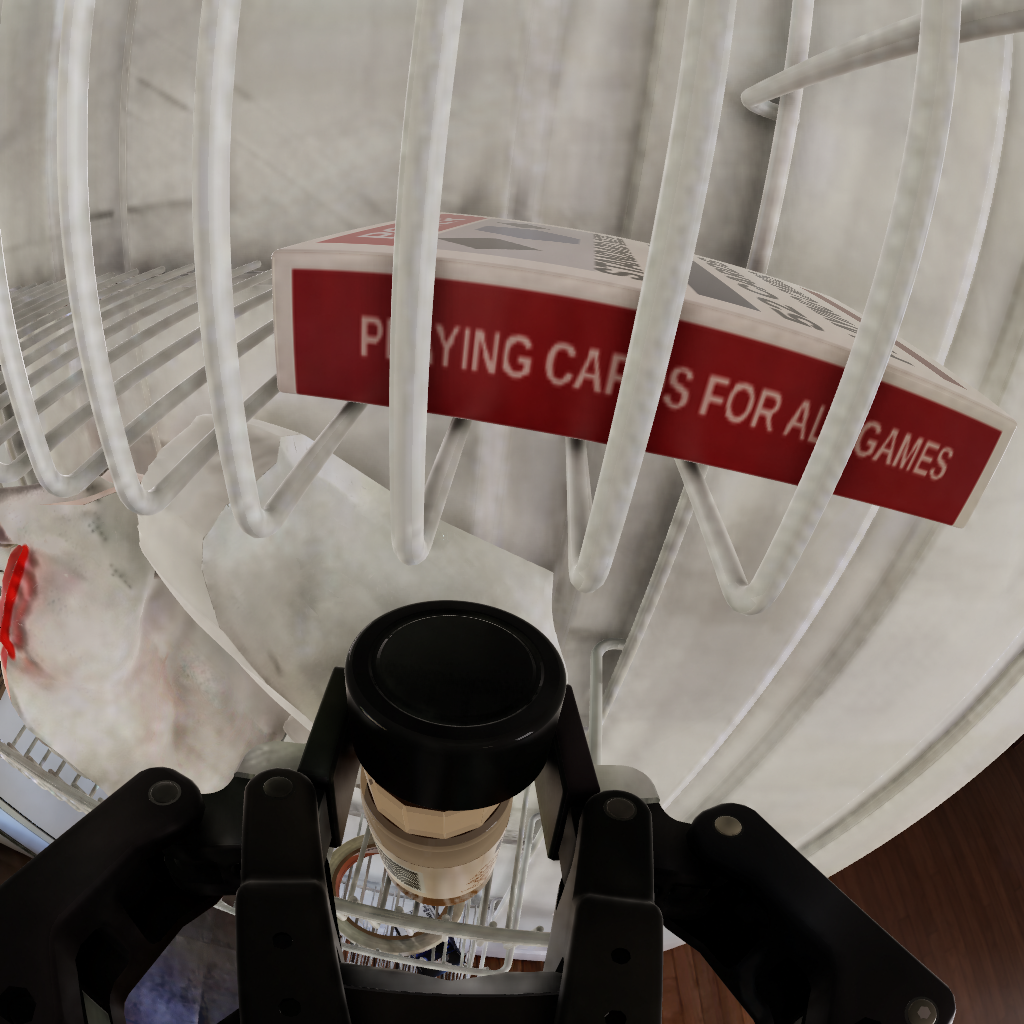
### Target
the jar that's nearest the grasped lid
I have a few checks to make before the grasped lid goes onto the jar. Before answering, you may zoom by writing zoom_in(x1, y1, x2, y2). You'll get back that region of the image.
zoom_in(260, 560, 570, 870)
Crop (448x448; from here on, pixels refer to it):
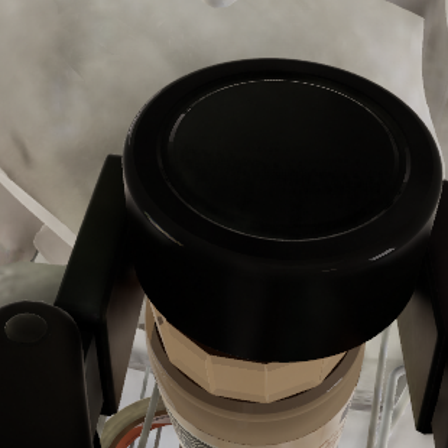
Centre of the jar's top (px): (254, 271)
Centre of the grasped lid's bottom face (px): (276, 243)
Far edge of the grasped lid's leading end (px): (278, 149)
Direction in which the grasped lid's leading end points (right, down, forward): [-0.12, 0.90, 0.41]
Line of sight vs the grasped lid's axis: 41°
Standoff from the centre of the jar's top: 16 mm
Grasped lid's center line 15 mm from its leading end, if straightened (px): (279, 188)
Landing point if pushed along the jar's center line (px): (274, 290)

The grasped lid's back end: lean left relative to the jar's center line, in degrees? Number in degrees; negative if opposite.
-1

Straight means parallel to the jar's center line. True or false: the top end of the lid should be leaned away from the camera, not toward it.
False

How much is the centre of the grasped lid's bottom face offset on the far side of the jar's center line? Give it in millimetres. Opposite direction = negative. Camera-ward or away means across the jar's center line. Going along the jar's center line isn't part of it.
-4

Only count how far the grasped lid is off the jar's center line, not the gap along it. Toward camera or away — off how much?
4 mm toward the camera.
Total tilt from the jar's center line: 10°
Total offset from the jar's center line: 5 mm
